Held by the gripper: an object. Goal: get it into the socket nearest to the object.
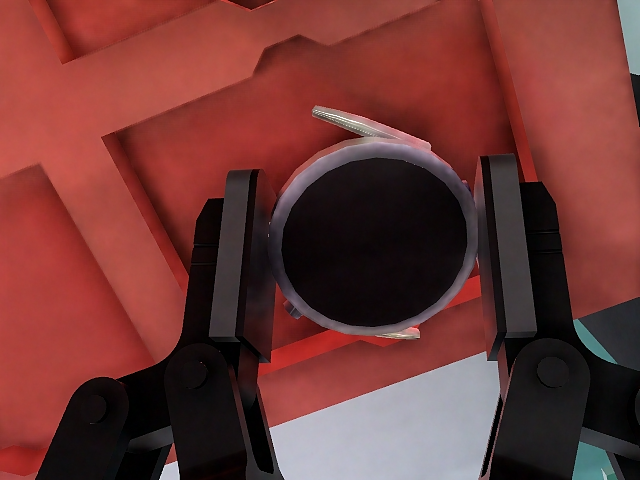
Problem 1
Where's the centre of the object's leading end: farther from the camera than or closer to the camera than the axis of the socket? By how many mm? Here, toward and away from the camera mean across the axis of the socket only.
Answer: 3.8 mm farther
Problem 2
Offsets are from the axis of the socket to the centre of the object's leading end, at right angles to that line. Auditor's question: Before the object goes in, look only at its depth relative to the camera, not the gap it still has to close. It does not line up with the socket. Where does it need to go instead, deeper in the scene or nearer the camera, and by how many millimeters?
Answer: Nearer the camera, 3.8 mm
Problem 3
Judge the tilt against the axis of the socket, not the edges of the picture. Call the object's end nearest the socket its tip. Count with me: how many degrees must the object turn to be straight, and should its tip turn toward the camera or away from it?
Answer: 2 degrees, away from the camera.
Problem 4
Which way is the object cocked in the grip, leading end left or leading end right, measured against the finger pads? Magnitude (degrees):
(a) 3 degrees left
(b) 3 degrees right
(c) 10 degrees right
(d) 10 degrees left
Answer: d
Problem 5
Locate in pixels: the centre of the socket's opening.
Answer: [345, 206]
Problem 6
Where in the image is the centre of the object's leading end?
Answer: [369, 228]
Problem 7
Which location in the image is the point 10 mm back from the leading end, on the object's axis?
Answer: [374, 246]
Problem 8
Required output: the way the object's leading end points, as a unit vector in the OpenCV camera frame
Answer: [-0.05, -0.42, 0.91]
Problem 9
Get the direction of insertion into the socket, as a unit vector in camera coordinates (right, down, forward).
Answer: [-0.07, -0.38, 0.92]
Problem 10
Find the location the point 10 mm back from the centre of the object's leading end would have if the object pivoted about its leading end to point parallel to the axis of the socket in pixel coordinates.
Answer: [375, 244]
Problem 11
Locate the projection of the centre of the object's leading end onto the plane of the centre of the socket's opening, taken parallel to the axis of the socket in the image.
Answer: [364, 215]
